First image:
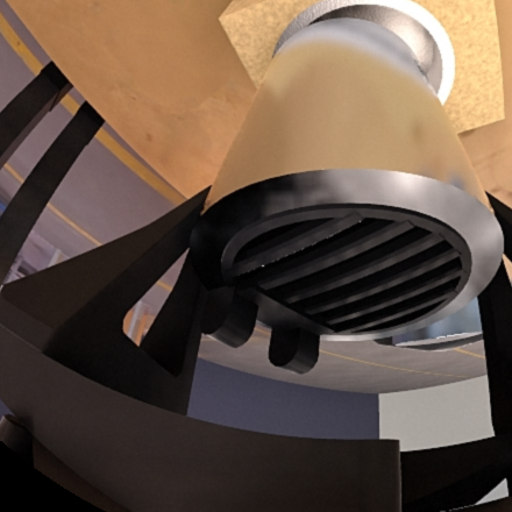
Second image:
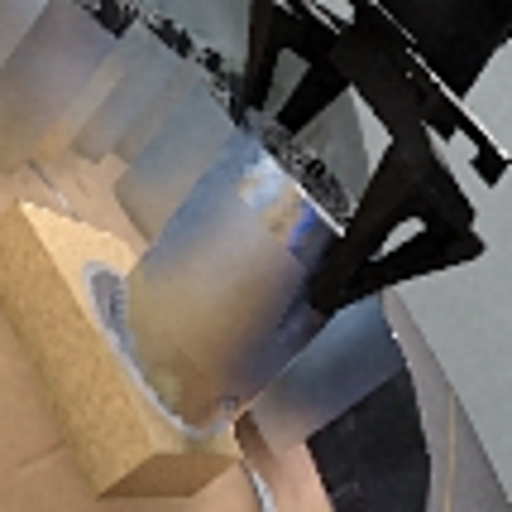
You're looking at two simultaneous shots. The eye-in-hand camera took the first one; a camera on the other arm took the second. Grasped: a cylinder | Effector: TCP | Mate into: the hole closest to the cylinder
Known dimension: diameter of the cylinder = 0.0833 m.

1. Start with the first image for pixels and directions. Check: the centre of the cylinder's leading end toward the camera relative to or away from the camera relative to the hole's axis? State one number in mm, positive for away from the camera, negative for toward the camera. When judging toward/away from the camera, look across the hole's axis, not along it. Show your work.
The first image: leading end at (345, 96), hole at (364, 80)
The second image: leading end at (173, 356), hole at (149, 345)
Let g be the gap along the axis, d the offset away from the first image's camera, and s the offset to the right in the first image
s ≈ -10.3 mm
In the first image it looks 7.4 mm out along the axis: 0.56 g + 0.83 d + 0.04 s = 7.4
In the second image it looks 6.2 mm out along the axis: 0.95 g + 0.25 d + 0.17 s = 6.2
Solving: g = 7.2 mm, d = 4.6 mm
Answer: +4.6
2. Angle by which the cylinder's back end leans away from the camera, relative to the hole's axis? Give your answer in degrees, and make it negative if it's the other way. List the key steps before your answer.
If it were straight, the cylinder would be seen about 36° from end-on
It's seen about 28° from end-on
Its back end leans 36 - 28 = 8° toward the camera, so its leading end points away from the camera
Answer: -8
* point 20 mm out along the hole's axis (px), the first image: (366, 103)
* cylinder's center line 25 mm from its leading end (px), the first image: (345, 122)
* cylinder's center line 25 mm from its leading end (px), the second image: (205, 319)
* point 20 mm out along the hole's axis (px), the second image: (179, 318)
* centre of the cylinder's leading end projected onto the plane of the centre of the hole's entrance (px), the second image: (162, 366)
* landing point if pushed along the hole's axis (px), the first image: (344, 88)
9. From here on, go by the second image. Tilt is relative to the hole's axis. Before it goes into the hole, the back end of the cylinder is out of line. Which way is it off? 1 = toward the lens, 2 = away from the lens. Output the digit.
1
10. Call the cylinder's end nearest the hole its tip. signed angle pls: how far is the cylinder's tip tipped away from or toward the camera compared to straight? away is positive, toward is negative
+7°
